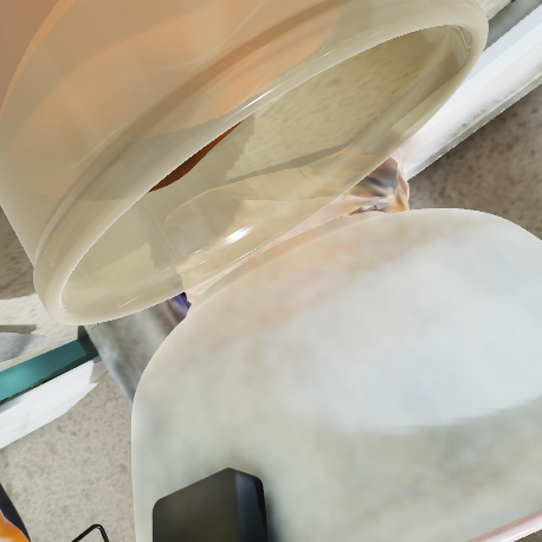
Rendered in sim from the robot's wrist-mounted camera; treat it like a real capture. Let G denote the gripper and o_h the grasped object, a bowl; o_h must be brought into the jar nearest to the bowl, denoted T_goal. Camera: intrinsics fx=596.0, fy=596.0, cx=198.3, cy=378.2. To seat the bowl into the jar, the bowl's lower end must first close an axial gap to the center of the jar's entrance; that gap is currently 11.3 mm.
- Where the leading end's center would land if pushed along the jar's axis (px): (264, 235)
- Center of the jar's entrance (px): (259, 204)
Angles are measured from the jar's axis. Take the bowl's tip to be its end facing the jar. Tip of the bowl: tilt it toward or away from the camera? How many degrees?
Toward, 6°
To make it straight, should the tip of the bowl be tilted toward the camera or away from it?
The tip should be tilted 6° toward the camera.
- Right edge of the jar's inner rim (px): (467, 66)
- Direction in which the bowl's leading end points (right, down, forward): [-0.41, -0.91, 0.11]
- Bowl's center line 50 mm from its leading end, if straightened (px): (381, 429)
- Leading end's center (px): (285, 271)
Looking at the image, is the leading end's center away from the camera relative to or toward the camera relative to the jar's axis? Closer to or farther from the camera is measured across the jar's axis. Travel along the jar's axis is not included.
Away
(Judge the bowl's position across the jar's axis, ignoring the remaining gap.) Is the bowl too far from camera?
Yes
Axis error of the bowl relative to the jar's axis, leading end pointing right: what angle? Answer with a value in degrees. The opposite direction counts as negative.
+5
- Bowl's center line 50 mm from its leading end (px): (366, 439)
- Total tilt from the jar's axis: 8°
